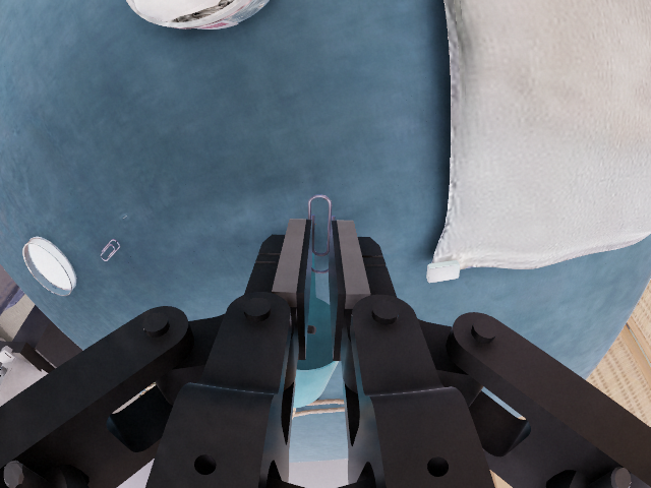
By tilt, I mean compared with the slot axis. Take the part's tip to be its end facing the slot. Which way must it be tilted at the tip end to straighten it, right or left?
left
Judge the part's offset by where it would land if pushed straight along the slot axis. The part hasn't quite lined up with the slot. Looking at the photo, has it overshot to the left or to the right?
It has overshot to the right.
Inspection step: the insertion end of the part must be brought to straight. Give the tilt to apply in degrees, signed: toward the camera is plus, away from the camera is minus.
-5.3°
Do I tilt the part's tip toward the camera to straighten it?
No.
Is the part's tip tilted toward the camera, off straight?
Yes.
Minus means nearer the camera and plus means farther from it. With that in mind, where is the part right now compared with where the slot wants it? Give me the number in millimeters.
+6 mm
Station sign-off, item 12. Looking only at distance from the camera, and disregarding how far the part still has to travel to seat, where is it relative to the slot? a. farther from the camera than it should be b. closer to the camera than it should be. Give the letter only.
a
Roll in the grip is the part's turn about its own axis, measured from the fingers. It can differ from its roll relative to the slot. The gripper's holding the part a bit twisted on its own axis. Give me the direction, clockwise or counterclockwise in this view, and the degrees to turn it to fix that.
Counterclockwise, 5.5°
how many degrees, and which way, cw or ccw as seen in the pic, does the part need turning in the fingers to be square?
5.5° ccw
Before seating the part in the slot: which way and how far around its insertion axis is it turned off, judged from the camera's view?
clockwise 6.4°
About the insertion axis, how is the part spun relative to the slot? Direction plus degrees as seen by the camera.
CW 6.4°
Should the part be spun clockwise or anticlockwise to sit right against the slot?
anticlockwise
